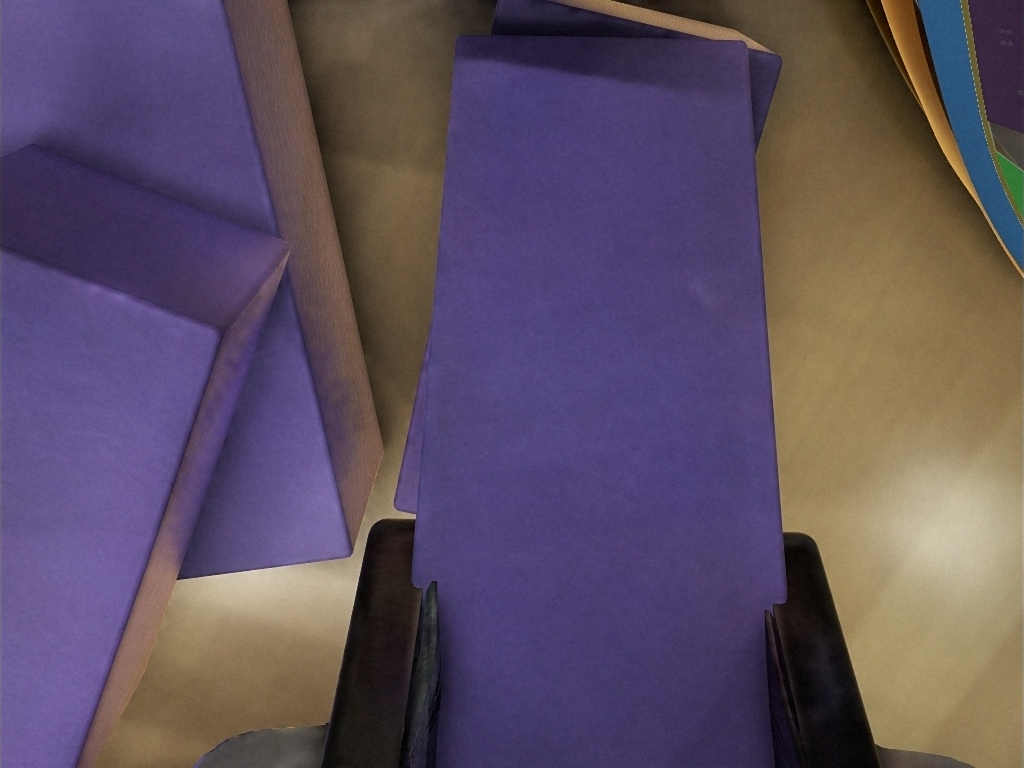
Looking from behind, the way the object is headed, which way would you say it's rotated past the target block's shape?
Counterclockwise.

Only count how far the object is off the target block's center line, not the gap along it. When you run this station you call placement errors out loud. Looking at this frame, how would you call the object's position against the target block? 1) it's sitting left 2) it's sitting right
2

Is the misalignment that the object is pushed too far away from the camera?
Yes

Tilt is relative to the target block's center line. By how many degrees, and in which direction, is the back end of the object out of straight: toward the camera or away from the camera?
5°, toward the camera

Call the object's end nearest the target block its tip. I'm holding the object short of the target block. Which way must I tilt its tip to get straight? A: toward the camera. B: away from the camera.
A

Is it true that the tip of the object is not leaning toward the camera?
Yes
